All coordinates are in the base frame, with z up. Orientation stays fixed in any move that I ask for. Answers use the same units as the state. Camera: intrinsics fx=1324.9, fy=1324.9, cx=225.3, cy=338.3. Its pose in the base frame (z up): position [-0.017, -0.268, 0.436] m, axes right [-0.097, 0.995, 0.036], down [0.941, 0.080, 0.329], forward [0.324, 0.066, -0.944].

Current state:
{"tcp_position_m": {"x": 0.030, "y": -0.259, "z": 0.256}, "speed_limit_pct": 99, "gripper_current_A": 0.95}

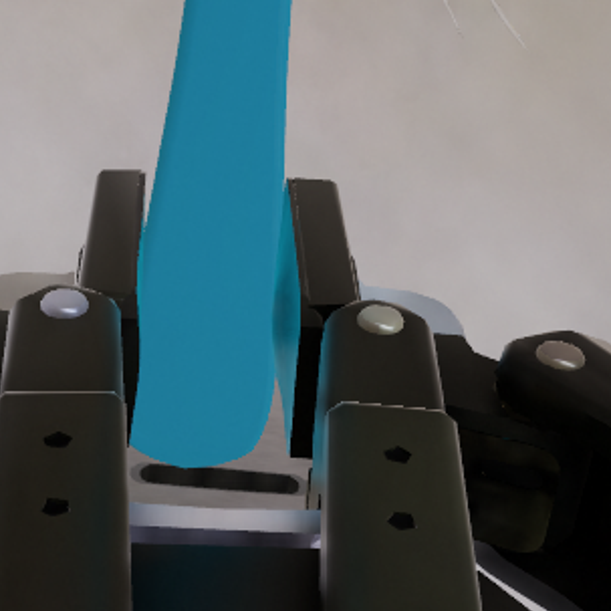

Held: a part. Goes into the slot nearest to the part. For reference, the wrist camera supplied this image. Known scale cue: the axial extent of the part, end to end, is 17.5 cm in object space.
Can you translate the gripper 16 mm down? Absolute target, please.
{"x": 0.030, "y": -0.259, "z": 0.240}
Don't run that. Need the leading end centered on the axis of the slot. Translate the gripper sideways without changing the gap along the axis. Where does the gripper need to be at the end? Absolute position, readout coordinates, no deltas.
{"x": 0.030, "y": -0.253, "z": 0.248}
